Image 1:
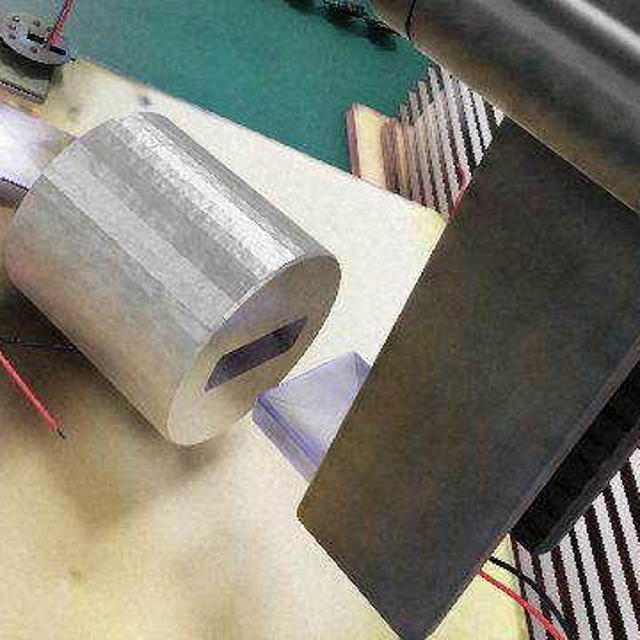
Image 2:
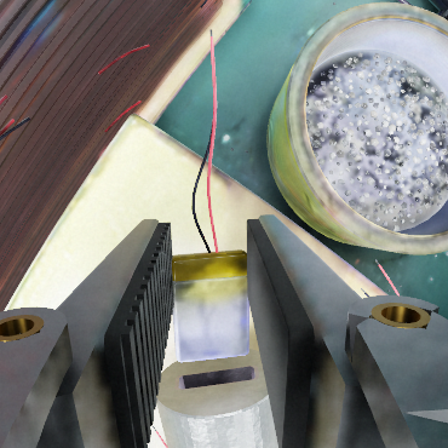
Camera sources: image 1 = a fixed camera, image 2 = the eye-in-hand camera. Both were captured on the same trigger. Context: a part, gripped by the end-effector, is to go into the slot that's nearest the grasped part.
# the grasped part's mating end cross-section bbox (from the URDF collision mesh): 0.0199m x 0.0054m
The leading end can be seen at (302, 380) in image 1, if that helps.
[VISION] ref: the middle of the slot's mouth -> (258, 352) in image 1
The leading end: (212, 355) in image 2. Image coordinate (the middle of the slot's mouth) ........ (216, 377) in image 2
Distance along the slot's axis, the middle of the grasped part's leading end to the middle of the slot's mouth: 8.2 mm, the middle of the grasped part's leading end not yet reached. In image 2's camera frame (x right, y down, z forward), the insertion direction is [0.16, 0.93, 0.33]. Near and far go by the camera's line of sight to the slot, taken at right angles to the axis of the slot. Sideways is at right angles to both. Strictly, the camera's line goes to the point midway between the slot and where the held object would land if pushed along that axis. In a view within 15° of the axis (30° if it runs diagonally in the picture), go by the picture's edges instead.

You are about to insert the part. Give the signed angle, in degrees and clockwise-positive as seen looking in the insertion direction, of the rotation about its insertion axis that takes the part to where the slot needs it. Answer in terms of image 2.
+8.9°
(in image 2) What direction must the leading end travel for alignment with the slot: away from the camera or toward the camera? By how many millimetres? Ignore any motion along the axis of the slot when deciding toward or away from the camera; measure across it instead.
Away, 2 mm
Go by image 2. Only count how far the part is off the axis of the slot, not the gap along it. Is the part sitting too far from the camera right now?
No
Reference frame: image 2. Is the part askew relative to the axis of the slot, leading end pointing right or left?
Left
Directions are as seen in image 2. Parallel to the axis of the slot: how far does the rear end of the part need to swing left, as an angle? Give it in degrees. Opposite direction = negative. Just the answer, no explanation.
7.0
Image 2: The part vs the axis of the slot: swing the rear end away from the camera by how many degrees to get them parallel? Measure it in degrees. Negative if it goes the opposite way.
0.8
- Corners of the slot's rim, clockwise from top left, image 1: (219, 357), (310, 313), (292, 347), (201, 394)
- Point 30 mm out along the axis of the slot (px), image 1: (411, 491)
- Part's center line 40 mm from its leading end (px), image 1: (506, 597)
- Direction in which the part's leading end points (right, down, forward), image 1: [-0.61, -0.60, 0.51]
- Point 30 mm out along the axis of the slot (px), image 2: (200, 279)
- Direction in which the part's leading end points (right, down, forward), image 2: [0.04, 0.94, 0.34]
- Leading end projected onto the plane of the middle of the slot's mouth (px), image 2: (216, 380)
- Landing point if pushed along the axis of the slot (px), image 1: (262, 344)
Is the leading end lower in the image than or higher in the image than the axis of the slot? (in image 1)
Higher
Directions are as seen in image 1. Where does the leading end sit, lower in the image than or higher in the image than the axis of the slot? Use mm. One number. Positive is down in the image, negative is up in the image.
-1
